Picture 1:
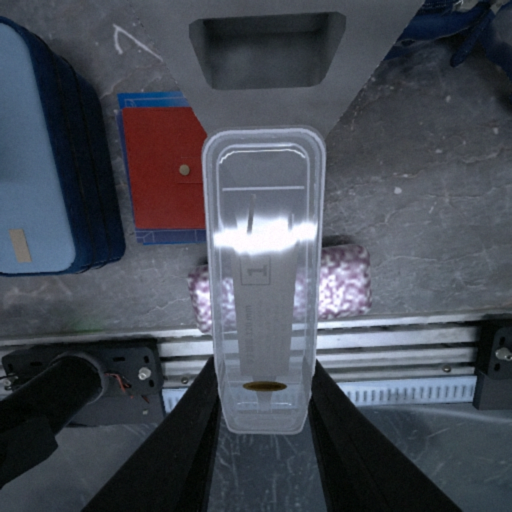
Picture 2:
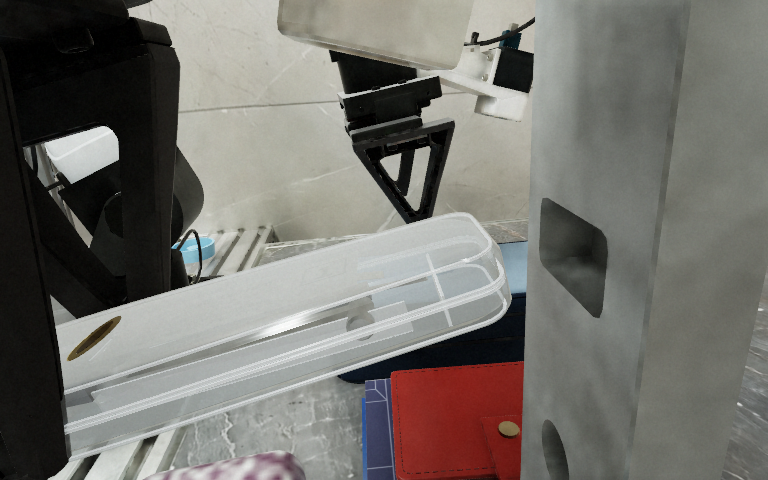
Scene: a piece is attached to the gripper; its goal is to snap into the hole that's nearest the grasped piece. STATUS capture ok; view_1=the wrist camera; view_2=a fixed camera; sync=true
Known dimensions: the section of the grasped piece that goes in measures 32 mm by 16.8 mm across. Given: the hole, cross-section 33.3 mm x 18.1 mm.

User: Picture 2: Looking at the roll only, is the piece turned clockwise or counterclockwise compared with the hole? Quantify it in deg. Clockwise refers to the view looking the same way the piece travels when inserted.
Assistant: 0.5 degrees clockwise
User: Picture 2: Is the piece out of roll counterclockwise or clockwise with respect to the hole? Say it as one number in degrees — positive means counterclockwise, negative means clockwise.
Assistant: -0.5
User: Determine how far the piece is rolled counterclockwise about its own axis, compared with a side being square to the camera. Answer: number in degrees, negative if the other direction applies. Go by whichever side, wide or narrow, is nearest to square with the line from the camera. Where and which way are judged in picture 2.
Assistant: -24.7
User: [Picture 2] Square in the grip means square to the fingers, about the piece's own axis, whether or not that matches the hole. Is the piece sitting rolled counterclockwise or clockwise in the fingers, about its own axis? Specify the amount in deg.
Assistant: 0.8 degrees counterclockwise
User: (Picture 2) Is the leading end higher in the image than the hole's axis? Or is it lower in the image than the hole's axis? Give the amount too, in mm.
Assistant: 0 mm
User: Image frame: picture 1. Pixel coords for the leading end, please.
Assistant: (262, 132)
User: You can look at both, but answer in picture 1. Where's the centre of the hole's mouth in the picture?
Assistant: (265, 59)
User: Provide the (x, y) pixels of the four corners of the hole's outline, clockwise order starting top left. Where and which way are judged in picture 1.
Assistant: (182, 19), (353, 10), (321, 86), (209, 90)
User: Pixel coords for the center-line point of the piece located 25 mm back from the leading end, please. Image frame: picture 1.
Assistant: (263, 226)
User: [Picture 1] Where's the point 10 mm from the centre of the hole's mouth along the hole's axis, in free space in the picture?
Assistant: (265, 105)
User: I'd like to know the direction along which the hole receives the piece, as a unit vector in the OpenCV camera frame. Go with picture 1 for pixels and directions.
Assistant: [-0.01, -0.99, -0.17]
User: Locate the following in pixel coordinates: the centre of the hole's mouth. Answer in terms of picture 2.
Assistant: (567, 250)
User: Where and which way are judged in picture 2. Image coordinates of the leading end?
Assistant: (493, 254)
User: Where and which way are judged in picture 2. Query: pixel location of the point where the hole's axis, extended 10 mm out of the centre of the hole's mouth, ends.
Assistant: (522, 254)
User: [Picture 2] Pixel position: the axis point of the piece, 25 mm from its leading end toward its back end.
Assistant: (385, 286)
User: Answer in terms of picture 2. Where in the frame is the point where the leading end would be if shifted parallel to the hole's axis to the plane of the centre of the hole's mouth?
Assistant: (565, 249)
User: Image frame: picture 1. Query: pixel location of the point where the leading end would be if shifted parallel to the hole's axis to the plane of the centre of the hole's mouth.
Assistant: (262, 59)
